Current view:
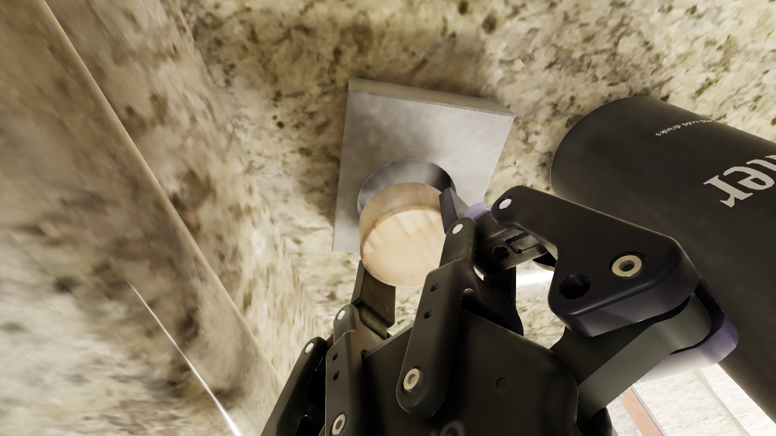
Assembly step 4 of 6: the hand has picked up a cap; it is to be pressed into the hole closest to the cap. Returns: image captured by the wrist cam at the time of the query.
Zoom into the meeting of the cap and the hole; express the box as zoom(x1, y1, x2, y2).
zoom(330, 120, 500, 290)
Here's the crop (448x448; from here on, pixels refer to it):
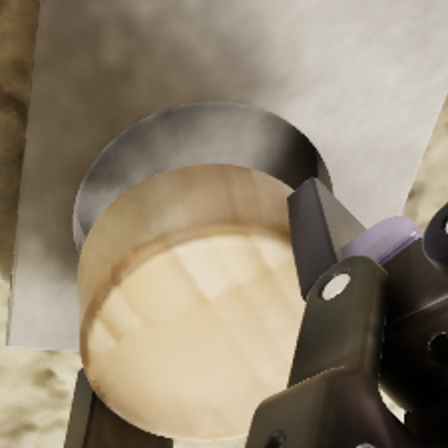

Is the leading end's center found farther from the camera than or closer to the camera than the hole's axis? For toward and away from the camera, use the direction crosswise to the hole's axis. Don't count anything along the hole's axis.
Farther

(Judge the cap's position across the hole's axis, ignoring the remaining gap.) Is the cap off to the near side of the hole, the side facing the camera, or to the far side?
far

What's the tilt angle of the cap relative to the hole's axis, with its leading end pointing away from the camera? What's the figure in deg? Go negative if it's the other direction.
0

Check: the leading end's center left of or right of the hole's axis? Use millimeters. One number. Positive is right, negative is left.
-2.7

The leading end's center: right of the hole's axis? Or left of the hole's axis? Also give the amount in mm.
Left, 2.7 mm

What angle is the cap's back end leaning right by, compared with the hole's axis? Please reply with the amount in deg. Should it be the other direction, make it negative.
0

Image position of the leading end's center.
(202, 271)

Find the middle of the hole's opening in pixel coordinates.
(204, 222)

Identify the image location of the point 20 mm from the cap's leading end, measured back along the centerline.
(216, 336)

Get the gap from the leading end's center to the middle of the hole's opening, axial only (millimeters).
9.9 mm

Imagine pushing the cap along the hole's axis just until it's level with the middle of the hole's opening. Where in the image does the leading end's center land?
(196, 244)

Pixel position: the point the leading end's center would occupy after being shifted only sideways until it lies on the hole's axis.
(211, 249)
